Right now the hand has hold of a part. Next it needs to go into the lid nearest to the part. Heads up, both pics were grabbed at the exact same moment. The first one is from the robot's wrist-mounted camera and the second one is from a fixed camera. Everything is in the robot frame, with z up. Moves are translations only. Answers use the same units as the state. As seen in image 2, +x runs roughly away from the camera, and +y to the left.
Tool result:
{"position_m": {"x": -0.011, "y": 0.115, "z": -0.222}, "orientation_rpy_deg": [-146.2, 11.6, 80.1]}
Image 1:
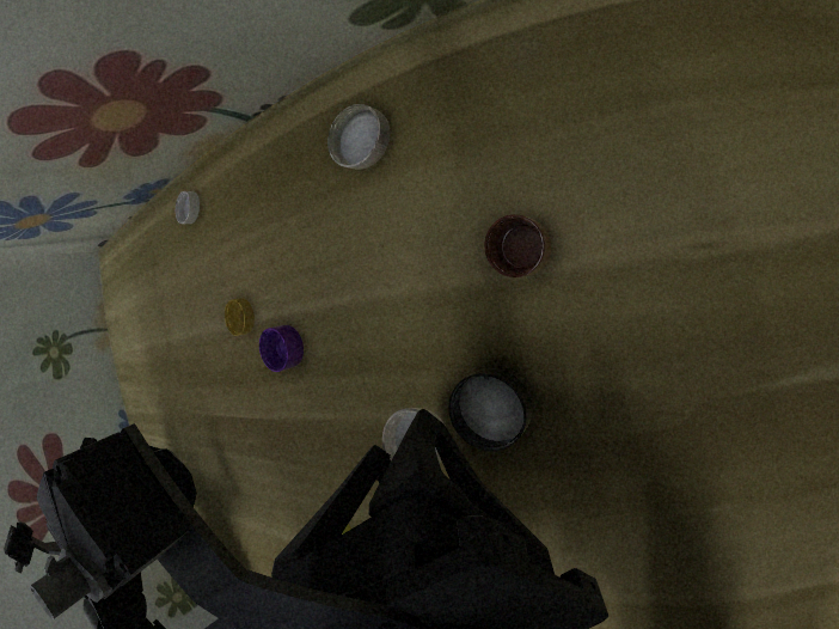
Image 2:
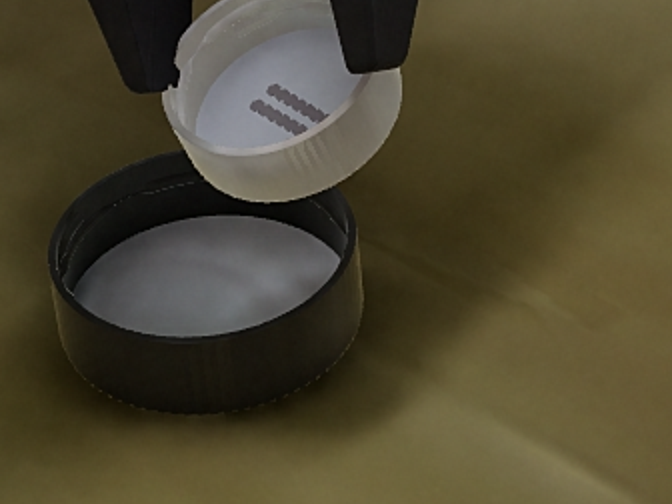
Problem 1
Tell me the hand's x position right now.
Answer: -0.011
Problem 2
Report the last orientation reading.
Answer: [-146.2, 11.6, 80.1]
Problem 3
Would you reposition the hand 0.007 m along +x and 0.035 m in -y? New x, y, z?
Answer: {"x": -0.004, "y": 0.080, "z": -0.222}
